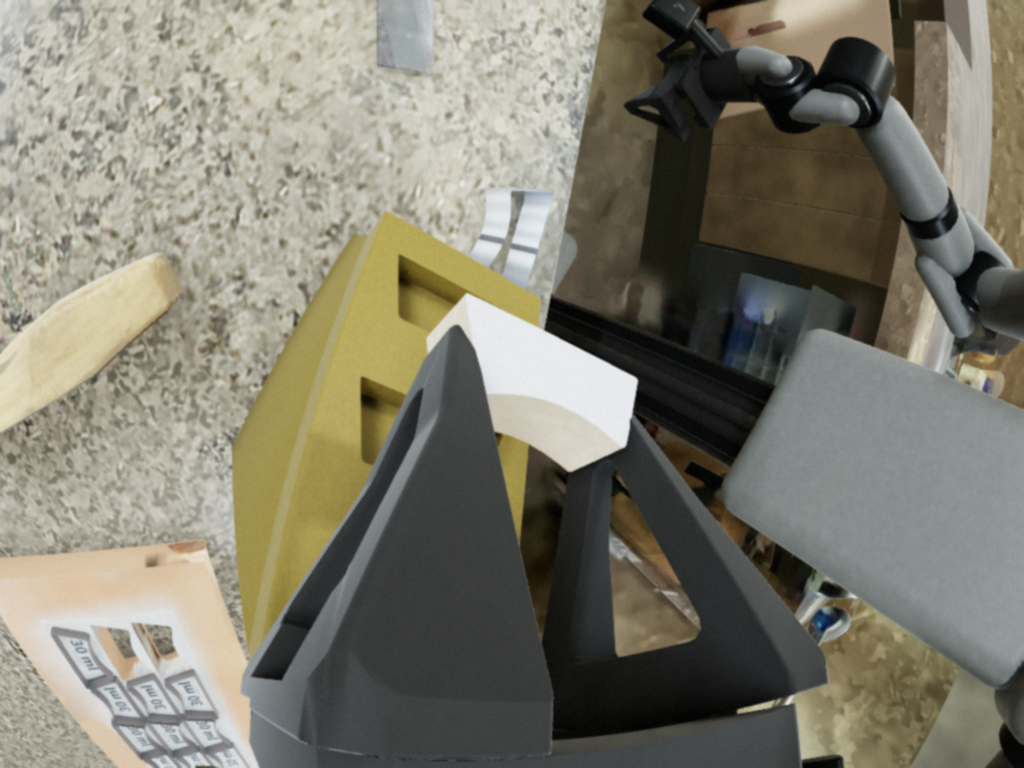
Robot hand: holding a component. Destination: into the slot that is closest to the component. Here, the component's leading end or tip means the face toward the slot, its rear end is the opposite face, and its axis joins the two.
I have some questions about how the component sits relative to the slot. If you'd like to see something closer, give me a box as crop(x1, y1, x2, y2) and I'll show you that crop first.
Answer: crop(250, 240, 620, 610)
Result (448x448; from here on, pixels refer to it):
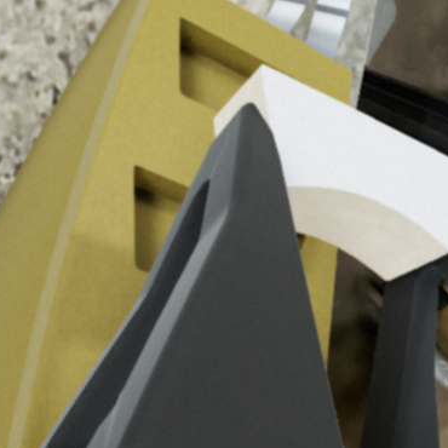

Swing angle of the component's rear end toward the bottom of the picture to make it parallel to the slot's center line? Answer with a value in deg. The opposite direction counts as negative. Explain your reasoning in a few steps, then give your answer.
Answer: Leading end at [317, 208]
10 mm back along its center line: [348, 187]
If it were straight, that would be at [351, 191]
The difference has a component of 4.9 px toward the top of the picture
At about 5.56 px/mm, that's 4.9 / 5.56 = 0.9 mm
Its rear end leans asin(0.9 / 10) = 5° that way, so its leading end points toward the bottom of the picture
Answer: 5

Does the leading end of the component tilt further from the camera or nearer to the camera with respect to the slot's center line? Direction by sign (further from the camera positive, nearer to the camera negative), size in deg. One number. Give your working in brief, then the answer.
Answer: Leading end at [317, 208]
10 mm back along its center line: [348, 187]
If it were straight, that would be at [351, 191]
The difference has a component of 0.3 px nearer to the camera
At about 3.83 px/mm, that's 0.3 / 3.83 = 0.1 mm
Its rear end leans asin(0.1 / 10) = 1° that way, so its leading end points further from the camera
Answer: 1

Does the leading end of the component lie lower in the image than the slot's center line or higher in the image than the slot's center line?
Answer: Lower

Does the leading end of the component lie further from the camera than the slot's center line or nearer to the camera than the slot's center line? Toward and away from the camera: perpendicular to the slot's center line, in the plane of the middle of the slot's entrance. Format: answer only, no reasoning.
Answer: Nearer
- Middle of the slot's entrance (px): [217, 246]
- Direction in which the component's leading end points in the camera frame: [-0.56, 0.42, 0.71]
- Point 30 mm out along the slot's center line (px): [285, 211]
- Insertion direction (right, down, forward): [-0.61, 0.34, 0.71]
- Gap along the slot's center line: 43.0 mm
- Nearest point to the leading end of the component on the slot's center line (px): [323, 191]
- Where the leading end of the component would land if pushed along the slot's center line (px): [211, 260]
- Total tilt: 5 degrees
